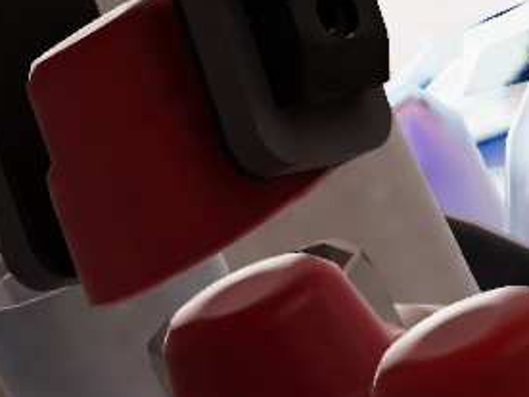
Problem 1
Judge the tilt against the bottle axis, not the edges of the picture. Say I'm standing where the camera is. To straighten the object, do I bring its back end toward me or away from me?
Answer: Toward
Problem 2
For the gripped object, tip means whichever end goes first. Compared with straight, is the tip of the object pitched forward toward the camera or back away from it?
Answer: The tip is pitched forward toward the camera.
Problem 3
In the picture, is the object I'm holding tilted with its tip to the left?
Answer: No
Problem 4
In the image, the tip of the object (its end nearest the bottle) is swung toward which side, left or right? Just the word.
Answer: right
